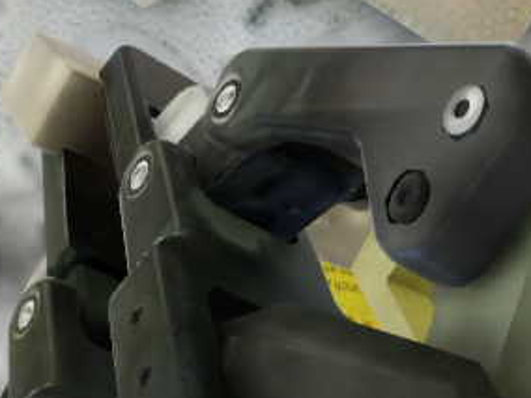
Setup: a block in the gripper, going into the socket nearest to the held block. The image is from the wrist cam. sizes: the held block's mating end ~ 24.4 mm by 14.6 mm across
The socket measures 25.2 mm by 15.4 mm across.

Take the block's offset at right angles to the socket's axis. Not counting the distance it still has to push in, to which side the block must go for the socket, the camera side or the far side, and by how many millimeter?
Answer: To the far side, 1.9 mm.
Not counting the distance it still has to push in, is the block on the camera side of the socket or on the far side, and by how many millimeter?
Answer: On the camera side, 1.9 mm.
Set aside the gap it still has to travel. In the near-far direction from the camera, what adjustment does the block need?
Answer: Move it farther from the camera.
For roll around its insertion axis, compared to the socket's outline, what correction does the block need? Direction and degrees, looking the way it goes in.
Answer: Clockwise 14°
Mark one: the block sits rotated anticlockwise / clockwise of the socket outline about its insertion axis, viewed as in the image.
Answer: anticlockwise
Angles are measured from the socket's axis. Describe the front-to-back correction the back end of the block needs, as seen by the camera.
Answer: Leaning away from the camera
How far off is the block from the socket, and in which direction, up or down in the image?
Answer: 8.1 mm up
